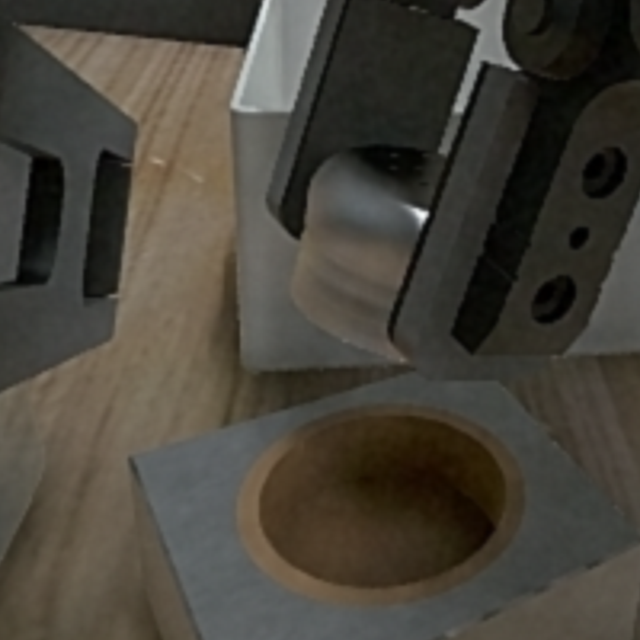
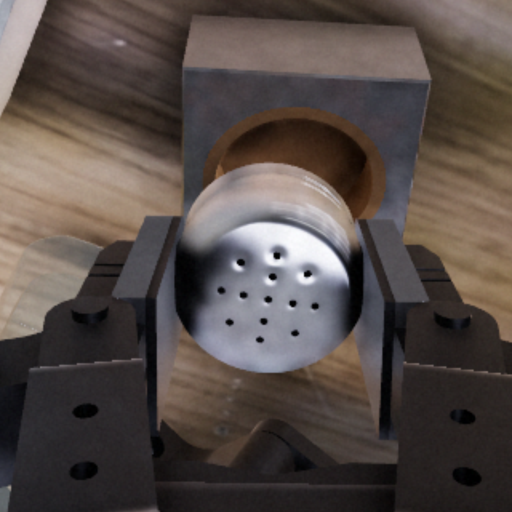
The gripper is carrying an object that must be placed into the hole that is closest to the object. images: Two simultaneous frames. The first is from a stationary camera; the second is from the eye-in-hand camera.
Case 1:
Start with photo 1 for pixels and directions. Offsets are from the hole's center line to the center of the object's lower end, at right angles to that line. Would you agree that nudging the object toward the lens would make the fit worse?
No
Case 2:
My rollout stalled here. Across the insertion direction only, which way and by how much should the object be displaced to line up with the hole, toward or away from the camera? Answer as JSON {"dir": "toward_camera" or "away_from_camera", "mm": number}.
{"dir": "toward_camera", "mm": 7.6}
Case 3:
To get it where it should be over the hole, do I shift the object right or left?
left
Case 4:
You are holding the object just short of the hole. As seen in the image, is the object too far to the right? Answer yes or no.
Yes
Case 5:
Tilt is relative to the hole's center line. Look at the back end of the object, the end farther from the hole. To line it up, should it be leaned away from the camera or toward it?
Toward it
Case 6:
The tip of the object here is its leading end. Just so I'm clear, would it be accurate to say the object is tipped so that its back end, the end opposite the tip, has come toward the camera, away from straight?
No
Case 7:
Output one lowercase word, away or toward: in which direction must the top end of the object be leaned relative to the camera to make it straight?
toward
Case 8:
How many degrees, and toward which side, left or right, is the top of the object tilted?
13 degrees, right
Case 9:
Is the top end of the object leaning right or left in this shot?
Right.
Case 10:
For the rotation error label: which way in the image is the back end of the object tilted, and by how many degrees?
Right, 13°
